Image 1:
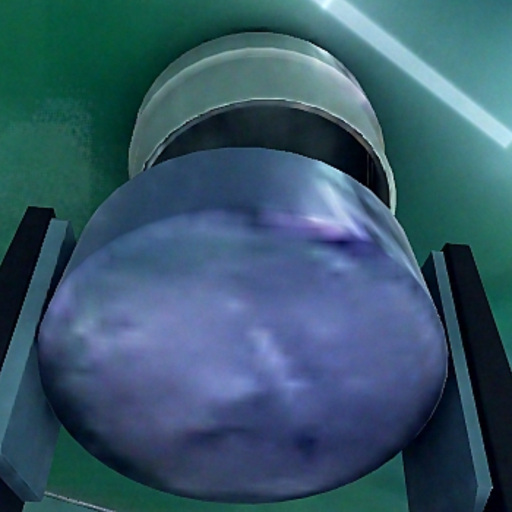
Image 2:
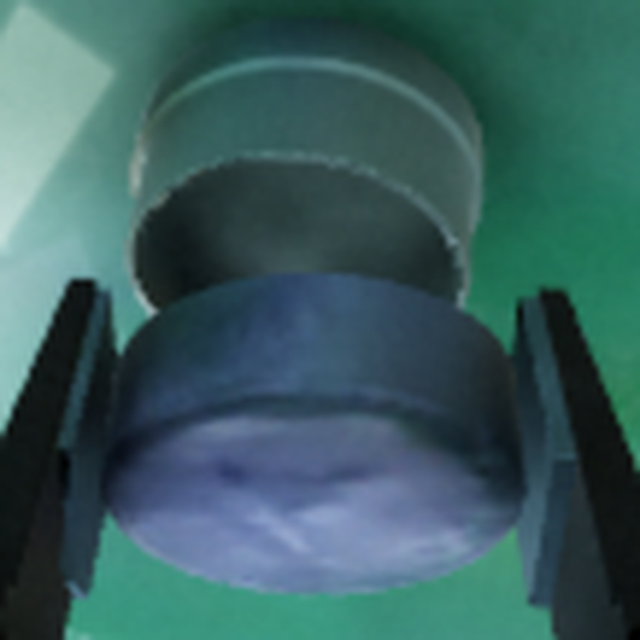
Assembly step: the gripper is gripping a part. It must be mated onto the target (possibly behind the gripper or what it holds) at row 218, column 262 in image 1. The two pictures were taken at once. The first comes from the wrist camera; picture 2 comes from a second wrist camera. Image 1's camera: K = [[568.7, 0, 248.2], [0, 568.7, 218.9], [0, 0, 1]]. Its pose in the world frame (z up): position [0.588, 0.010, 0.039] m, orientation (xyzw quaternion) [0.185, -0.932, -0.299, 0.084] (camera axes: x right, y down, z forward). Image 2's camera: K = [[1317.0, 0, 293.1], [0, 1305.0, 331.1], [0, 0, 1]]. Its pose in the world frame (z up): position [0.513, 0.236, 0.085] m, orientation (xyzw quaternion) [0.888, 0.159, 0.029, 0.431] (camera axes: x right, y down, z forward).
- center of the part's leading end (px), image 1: [243, 303]
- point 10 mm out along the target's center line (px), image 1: [265, 247]
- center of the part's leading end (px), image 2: [314, 395]
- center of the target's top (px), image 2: [296, 275]
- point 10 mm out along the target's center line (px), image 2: [291, 320]
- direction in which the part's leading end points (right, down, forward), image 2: [0.03, -0.81, 0.58]
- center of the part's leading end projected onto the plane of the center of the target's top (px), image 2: [326, 274]
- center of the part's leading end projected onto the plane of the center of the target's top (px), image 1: [239, 220]
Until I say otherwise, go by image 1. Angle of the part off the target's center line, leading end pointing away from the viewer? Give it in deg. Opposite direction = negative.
4
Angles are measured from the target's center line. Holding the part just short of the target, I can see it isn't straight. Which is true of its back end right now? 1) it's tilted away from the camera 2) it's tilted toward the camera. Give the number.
2
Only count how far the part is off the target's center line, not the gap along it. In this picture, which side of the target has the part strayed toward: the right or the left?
It has strayed toward the left.
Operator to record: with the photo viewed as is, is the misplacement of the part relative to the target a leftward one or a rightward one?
Leftward
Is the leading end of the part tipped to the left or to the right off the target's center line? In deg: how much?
right, 3°
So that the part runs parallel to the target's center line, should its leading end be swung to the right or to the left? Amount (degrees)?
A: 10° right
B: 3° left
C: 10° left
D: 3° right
B
